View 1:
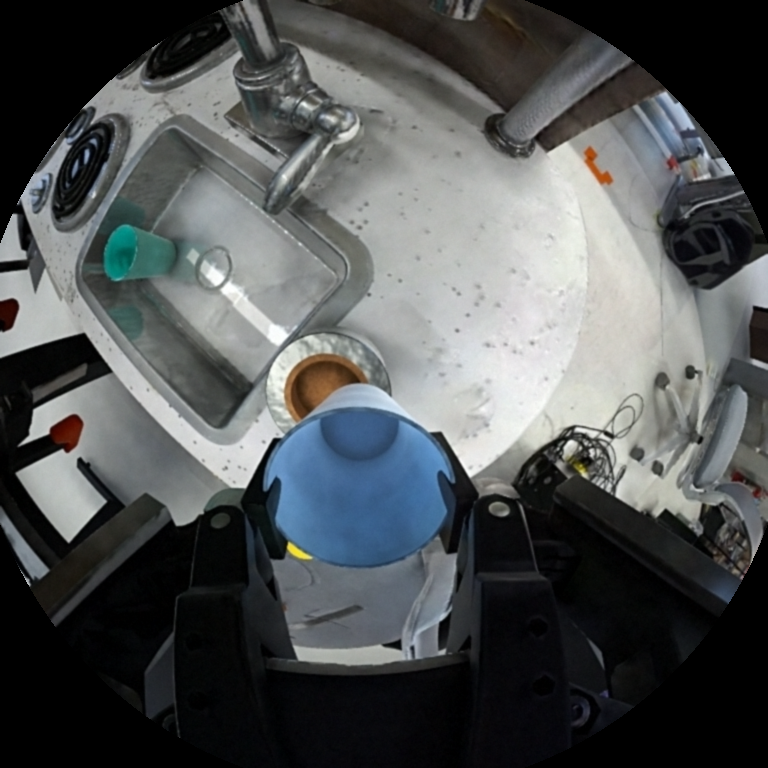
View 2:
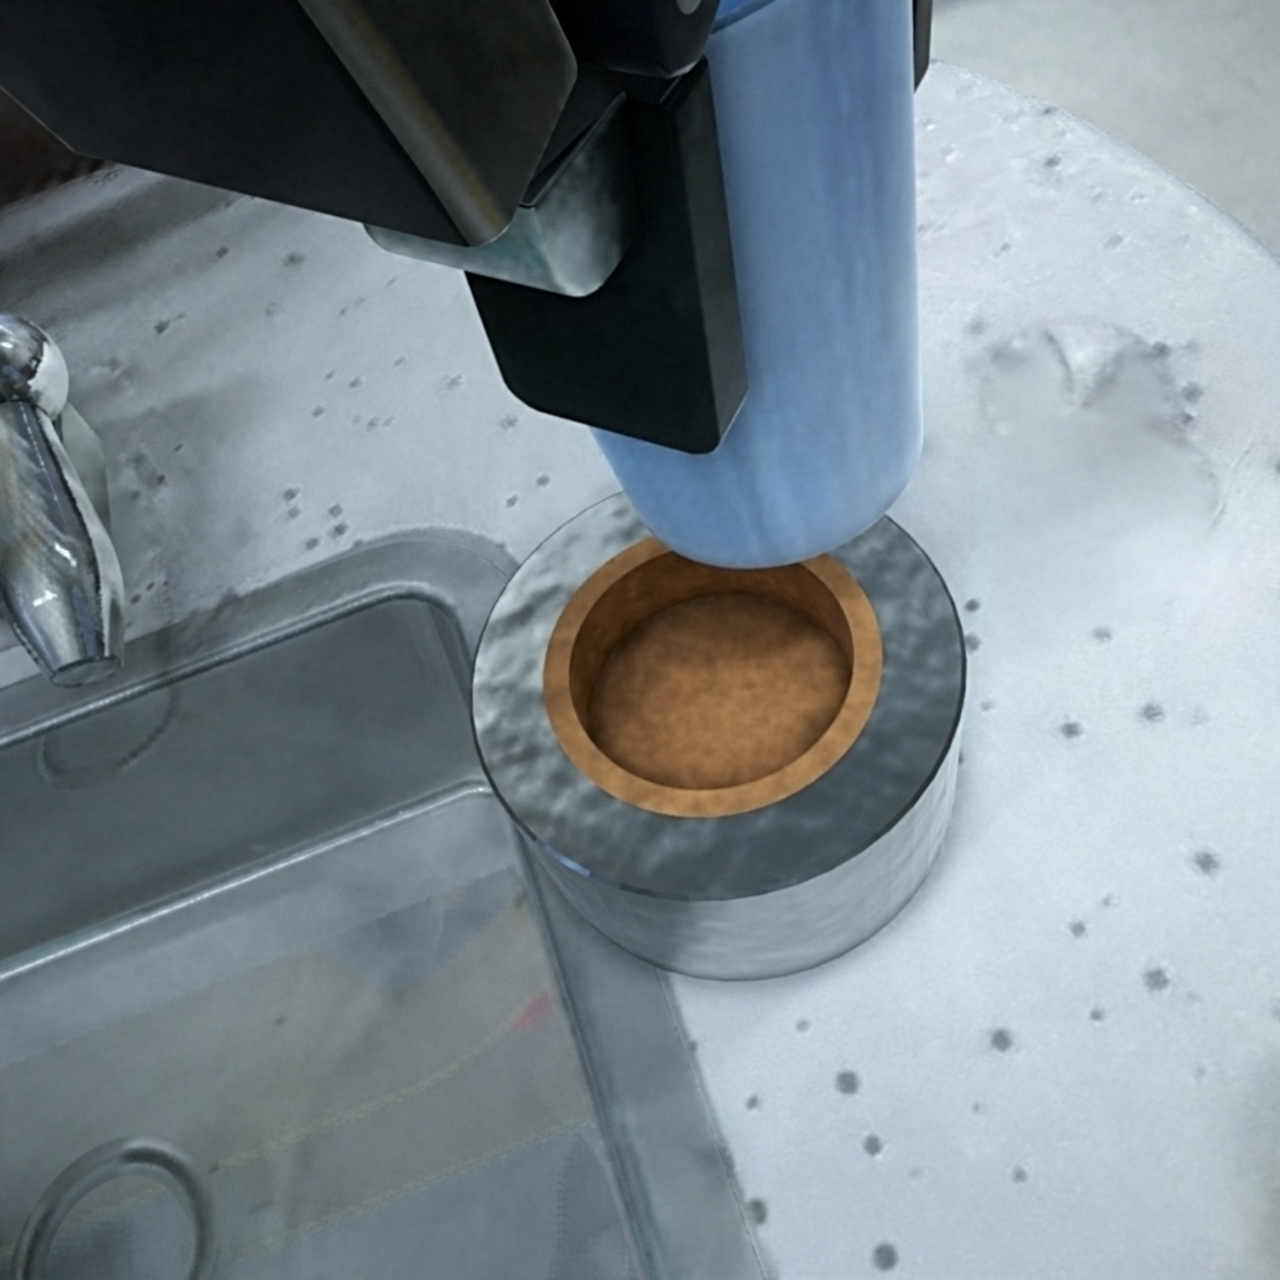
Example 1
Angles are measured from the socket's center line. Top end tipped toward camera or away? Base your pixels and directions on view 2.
away
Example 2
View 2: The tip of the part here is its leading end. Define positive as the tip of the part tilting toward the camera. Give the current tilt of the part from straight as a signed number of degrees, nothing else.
4.8
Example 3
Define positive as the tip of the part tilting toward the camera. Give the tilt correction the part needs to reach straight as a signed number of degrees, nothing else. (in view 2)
-4.8
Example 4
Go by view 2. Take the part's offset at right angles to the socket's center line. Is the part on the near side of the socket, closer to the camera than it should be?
No
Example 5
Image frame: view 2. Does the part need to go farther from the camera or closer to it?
Closer to the camera, by 12.7 mm.
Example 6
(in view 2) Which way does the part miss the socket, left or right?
right
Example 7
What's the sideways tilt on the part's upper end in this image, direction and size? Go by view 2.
Left, 5.9°
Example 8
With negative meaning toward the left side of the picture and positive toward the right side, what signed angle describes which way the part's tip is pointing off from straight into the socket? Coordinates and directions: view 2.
+5.9°
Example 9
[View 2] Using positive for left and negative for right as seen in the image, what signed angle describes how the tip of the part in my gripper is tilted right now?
-5.9°
